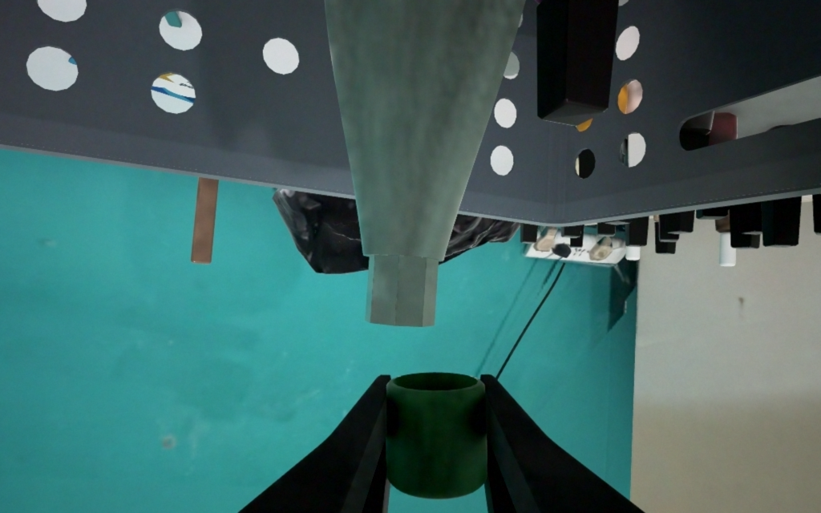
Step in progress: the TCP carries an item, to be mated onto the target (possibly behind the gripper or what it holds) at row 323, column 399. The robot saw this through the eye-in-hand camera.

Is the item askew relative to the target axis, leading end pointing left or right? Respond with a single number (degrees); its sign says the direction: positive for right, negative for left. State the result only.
-4.5
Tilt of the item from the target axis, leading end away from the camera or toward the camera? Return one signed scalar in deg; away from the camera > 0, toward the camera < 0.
-0.3
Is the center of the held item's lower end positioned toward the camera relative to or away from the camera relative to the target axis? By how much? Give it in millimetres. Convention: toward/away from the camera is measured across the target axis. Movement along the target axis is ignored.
Hard to tell from this view: probably between 18.0 mm toward and 6.0 mm toward. A closer look or another angle would help.
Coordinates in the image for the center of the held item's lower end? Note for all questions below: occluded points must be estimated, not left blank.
(435, 380)
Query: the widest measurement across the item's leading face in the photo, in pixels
99 px
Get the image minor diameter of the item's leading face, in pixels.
22 px
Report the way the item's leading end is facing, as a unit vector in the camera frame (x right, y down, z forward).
[-0.01, -1.00, 0.06]
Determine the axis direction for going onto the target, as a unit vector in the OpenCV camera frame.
[0.07, -1.00, 0.06]
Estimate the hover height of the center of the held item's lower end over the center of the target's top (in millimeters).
11.5 mm
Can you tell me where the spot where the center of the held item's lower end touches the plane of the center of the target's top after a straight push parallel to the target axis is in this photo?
(438, 329)
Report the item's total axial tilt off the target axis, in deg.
4.5°
